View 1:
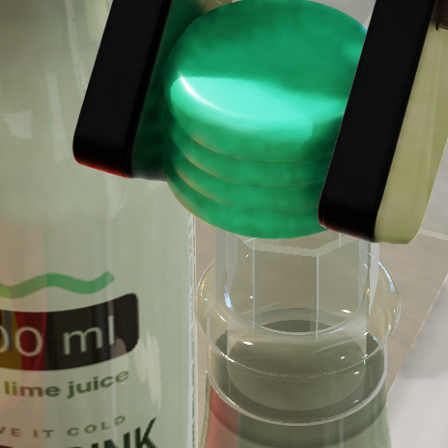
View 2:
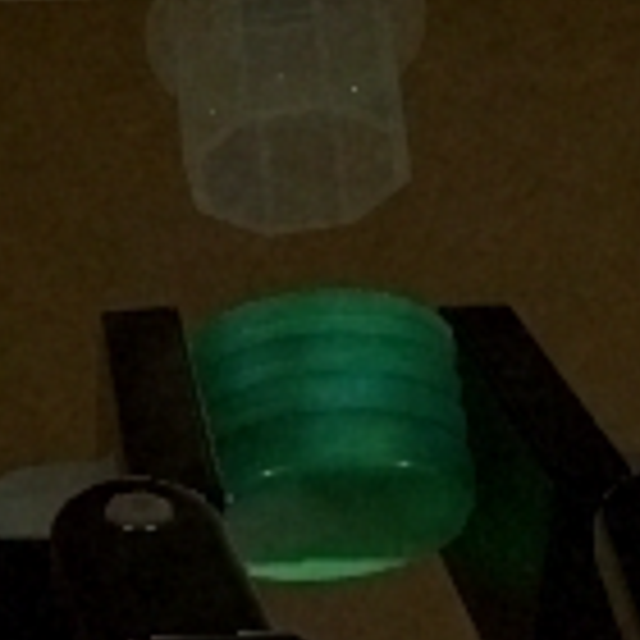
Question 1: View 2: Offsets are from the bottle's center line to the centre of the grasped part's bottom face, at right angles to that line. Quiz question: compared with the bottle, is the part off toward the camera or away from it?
Away from it

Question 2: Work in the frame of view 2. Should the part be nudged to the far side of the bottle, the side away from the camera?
No

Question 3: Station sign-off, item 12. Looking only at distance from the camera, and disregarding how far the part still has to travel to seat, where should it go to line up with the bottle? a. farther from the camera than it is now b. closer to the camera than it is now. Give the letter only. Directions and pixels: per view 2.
b

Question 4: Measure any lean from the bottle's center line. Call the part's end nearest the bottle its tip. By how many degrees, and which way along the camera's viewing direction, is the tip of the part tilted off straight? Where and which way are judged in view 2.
2° toward the camera

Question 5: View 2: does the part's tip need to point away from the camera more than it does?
yes

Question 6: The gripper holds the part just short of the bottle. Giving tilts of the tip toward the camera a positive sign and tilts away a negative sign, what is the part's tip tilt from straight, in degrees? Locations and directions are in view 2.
+2°
